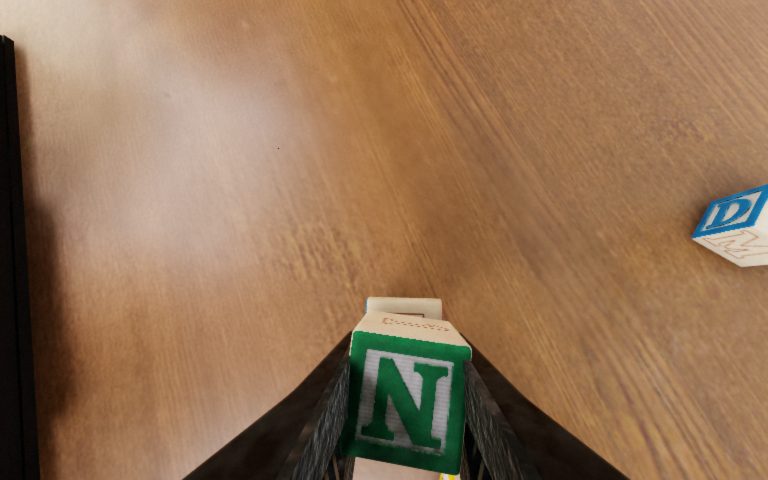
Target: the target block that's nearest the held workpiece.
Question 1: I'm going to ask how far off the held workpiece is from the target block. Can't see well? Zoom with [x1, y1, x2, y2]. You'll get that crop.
[270, 250, 500, 480]
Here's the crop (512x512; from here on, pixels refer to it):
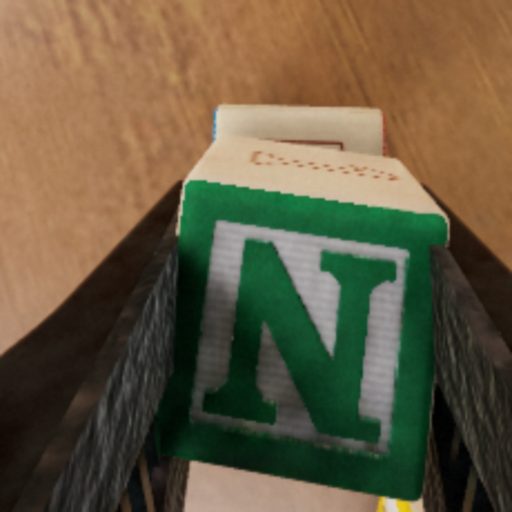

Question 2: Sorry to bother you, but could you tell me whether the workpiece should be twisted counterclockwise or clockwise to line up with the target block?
Counterclockwise

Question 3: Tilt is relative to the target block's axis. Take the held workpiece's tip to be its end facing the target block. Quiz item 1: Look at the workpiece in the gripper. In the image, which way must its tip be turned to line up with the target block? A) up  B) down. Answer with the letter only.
B

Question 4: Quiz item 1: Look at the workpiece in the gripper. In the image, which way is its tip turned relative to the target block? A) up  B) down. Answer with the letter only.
A

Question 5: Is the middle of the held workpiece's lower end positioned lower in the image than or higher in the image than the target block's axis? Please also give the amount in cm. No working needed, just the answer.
lower, 0.6 cm

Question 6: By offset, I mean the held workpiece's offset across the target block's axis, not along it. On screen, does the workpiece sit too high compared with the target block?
No

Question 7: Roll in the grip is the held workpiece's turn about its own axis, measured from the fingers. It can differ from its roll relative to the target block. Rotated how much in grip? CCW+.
-7°

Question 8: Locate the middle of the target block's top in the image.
(297, 197)

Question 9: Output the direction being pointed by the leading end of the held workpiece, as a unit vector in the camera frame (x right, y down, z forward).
[0.07, 0.10, 0.99]

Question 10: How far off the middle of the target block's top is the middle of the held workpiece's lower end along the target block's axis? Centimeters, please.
Unclear from nearly end-on: roughly 0 to 1.1 cm. A side view would settle it.

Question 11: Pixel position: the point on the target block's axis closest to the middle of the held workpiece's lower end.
(297, 201)

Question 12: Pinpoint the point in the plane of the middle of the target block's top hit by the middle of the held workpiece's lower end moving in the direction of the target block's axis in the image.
(297, 234)

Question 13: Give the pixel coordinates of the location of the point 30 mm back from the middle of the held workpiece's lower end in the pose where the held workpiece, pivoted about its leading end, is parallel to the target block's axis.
(299, 301)
